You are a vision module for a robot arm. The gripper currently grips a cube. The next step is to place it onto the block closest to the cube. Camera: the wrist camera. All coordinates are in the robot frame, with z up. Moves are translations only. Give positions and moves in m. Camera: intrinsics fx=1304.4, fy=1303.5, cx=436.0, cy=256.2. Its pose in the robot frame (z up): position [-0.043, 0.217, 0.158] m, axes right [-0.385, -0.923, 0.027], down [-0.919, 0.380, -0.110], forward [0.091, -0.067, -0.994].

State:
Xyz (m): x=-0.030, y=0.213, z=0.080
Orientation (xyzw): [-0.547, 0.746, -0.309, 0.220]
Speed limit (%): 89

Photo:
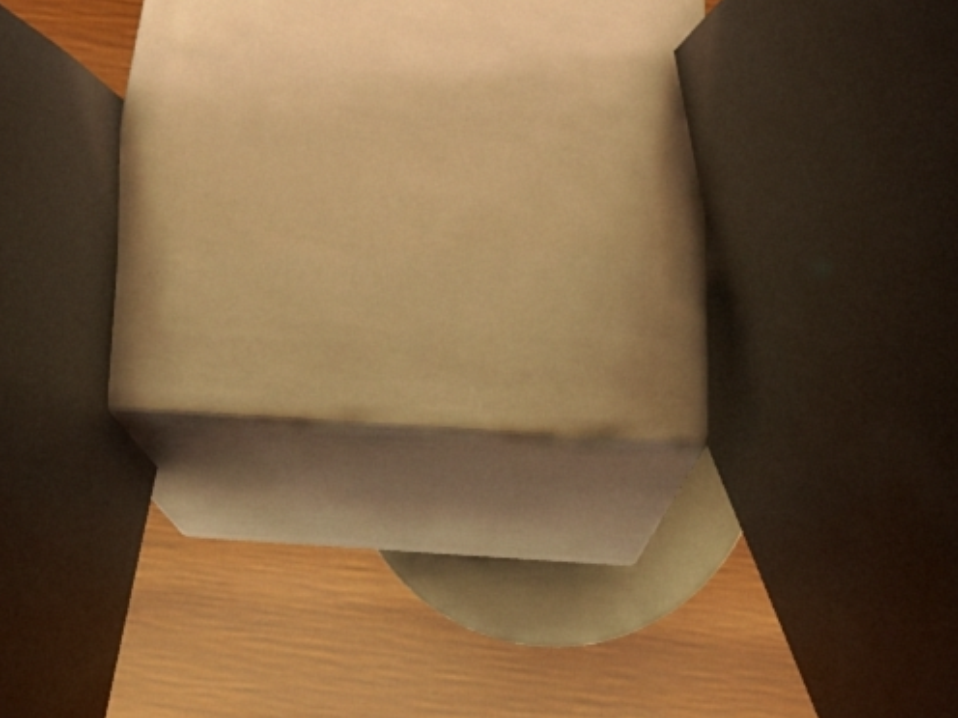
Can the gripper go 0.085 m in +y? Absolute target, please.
x=-0.030, y=0.298, z=0.080
